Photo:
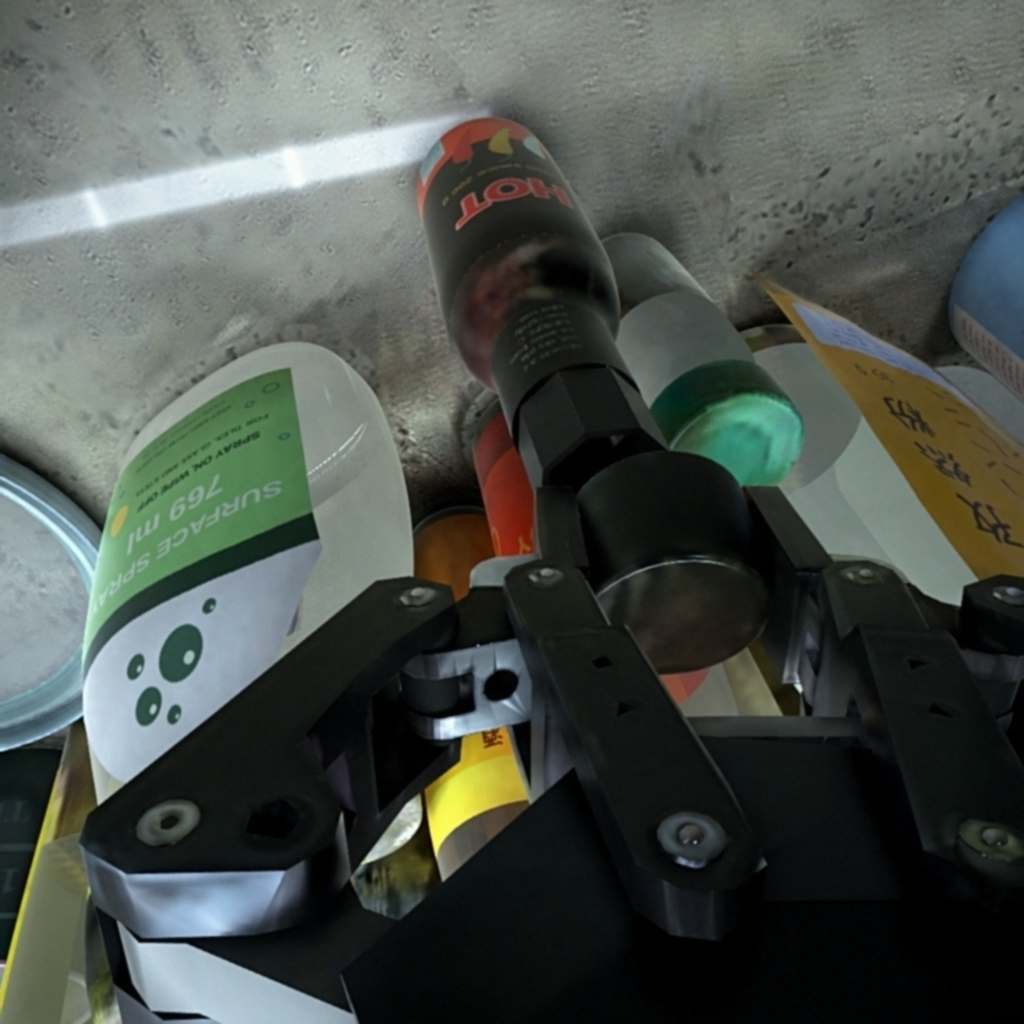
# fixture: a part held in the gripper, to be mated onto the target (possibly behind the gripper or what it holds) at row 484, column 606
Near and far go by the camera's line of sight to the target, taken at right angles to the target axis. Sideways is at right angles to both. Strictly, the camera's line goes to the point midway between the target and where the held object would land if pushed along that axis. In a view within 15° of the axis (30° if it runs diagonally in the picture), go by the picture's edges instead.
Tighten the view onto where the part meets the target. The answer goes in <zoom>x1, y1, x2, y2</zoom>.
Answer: <zoom>500, 330, 820, 650</zoom>
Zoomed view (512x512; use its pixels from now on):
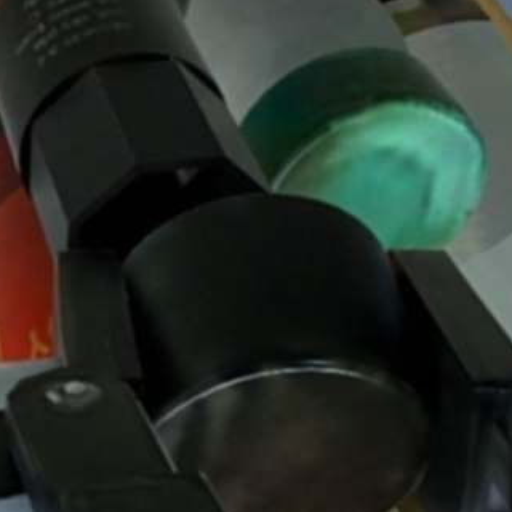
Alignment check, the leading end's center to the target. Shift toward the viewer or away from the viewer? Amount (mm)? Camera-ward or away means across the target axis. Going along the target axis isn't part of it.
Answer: Toward, 3.0 mm
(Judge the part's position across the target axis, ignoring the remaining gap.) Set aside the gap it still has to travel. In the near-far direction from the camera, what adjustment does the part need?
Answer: Move it nearer the camera.
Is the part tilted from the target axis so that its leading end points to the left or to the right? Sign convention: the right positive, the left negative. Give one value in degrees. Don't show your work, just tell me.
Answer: +10
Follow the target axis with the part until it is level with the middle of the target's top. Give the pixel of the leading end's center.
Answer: (220, 243)
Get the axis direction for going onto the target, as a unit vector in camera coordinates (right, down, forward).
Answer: [-0.19, -0.65, 0.73]
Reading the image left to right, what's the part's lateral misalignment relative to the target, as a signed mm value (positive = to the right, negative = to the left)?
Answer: +6.0 mm
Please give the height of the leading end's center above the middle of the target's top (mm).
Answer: 11.0 mm
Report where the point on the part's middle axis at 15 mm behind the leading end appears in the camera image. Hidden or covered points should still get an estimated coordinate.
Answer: (267, 393)
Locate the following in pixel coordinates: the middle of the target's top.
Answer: (170, 247)
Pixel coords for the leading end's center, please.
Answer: (248, 300)
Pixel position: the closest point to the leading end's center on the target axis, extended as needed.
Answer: (195, 304)
